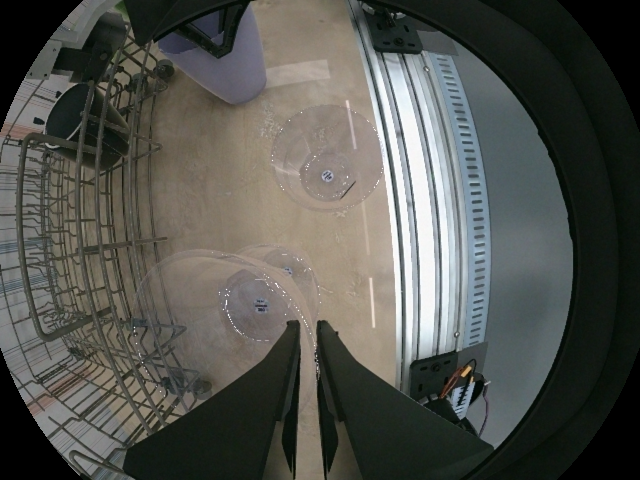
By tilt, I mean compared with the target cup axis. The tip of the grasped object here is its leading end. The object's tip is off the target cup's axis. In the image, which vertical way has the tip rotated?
Down
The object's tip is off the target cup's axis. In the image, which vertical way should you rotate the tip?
Up
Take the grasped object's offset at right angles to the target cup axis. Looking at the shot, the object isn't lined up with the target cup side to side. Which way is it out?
Left
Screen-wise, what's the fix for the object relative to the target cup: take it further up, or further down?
Take it further up on the screen.
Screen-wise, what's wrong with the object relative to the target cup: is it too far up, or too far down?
It's too far down on the screen.
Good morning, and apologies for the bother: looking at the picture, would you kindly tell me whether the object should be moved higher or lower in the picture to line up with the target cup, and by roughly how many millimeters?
Higher, by 3.0 mm
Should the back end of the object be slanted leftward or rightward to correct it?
It should be slanted leftward.
